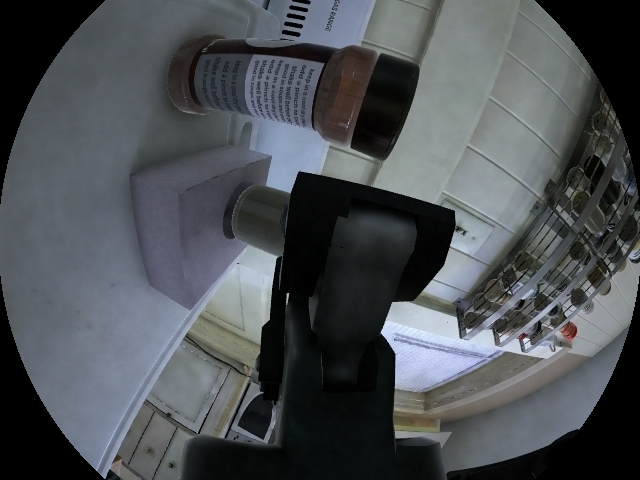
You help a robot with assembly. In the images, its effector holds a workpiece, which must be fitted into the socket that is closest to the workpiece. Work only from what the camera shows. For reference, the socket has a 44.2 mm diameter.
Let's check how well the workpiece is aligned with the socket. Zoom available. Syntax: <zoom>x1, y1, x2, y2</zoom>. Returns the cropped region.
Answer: <zoom>190, 140, 320, 270</zoom>
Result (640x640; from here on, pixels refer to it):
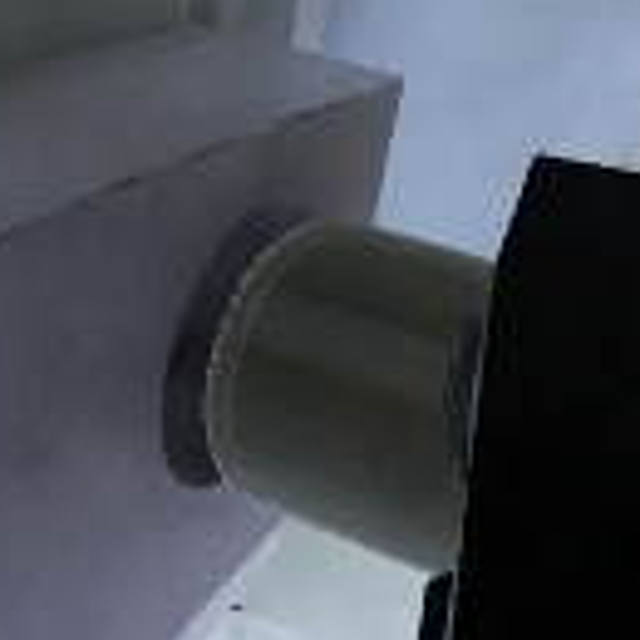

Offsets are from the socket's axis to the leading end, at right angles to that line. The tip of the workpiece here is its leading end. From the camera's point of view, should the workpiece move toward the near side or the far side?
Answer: Toward the near side.

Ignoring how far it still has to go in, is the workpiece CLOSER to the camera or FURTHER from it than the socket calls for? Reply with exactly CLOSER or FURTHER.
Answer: FURTHER

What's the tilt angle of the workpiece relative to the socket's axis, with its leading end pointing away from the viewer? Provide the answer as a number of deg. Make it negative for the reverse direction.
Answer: 8

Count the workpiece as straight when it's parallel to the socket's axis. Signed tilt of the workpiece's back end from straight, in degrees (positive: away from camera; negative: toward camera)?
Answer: -8°

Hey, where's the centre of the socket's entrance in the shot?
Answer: (246, 342)

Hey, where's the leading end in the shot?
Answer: (281, 354)

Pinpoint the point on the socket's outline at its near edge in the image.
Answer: (180, 318)

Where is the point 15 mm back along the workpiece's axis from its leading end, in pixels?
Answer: (368, 384)

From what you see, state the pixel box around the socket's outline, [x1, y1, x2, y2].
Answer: [161, 193, 319, 488]

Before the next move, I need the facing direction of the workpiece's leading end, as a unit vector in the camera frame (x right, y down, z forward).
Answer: [-0.93, -0.33, 0.17]

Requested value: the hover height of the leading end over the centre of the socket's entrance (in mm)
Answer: 3.6

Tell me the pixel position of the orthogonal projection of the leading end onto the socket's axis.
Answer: (268, 350)

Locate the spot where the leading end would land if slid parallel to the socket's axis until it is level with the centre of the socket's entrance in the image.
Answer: (261, 346)

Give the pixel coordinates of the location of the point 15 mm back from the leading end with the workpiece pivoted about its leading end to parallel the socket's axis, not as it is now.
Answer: (372, 387)

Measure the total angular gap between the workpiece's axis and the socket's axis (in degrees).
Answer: 8

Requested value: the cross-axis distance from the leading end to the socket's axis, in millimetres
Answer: 5.5
